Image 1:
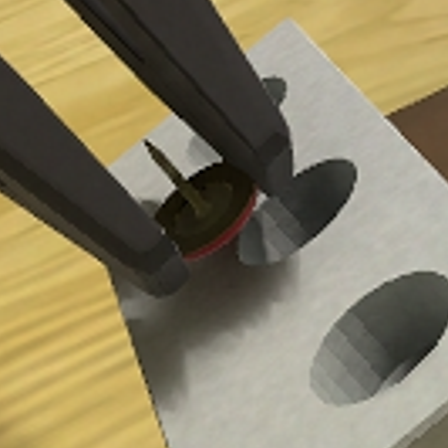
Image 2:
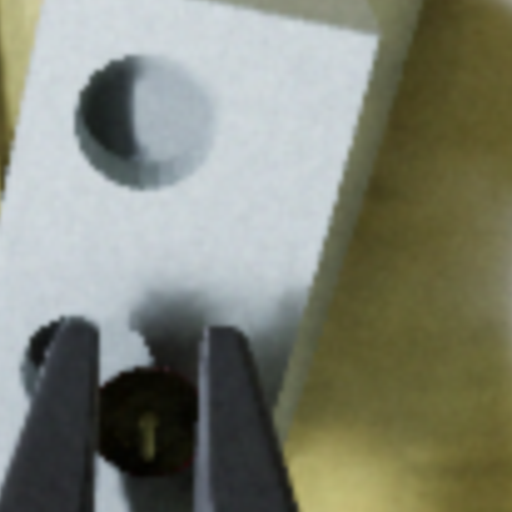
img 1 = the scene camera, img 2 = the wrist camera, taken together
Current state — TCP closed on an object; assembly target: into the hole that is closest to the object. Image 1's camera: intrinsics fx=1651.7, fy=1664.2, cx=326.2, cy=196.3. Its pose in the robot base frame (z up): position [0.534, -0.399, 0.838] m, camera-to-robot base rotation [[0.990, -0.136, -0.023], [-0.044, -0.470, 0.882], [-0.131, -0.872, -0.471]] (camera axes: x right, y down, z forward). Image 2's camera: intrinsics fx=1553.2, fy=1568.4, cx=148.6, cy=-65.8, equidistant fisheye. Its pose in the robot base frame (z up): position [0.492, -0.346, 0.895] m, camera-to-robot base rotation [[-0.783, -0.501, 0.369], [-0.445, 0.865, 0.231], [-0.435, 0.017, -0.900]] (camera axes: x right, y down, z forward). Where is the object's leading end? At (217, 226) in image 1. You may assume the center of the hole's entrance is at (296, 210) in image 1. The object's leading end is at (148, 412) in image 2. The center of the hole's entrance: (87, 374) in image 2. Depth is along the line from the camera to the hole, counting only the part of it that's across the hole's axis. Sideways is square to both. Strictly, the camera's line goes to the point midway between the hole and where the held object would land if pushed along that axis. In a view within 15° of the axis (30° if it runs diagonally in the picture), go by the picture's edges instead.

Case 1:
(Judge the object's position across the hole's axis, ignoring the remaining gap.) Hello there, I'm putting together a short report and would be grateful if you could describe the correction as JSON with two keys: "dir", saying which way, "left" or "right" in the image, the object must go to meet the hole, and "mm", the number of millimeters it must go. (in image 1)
{"dir": "right", "mm": 5.9}
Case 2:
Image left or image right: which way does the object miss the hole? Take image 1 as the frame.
Image left
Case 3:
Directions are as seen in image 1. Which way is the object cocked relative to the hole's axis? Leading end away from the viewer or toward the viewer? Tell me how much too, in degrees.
8 degrees away
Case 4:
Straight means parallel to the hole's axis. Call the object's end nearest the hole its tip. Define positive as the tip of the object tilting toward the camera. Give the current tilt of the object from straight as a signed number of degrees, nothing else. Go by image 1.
-8
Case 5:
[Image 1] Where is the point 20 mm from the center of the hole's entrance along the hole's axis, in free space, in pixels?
(147, 36)
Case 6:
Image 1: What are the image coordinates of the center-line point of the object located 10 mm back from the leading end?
(149, 146)
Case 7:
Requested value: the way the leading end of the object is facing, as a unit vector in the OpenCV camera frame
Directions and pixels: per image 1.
[0.52, 0.66, 0.55]
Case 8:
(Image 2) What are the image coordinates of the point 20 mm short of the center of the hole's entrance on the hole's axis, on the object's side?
(78, 494)
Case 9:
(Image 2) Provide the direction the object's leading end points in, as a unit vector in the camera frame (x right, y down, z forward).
[0.00, -0.09, 1.00]
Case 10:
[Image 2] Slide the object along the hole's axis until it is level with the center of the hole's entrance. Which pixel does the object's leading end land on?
(148, 395)
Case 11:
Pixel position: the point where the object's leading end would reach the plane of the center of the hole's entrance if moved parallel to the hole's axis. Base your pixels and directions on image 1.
(239, 251)
